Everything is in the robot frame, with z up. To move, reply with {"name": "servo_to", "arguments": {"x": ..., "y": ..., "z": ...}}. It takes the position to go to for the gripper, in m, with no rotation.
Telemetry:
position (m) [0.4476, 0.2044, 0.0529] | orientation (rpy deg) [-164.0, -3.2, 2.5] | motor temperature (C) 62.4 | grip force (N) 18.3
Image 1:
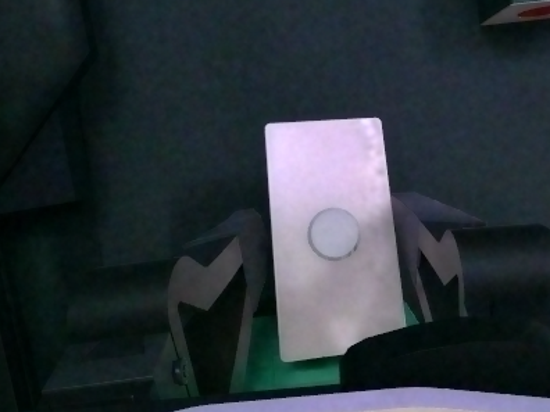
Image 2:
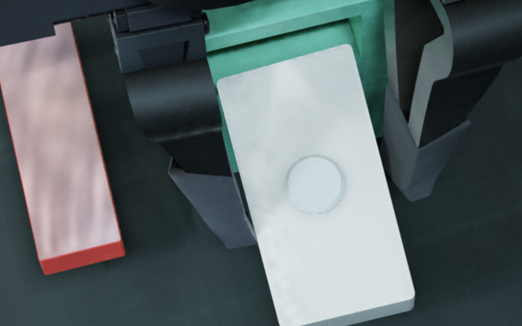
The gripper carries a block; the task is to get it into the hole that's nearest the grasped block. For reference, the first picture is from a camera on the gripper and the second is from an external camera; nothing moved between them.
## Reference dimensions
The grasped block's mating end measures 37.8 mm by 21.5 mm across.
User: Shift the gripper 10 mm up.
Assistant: {"name": "servo_to", "arguments": {"x": 0.4476, "y": 0.2044, "z": 0.0629}}
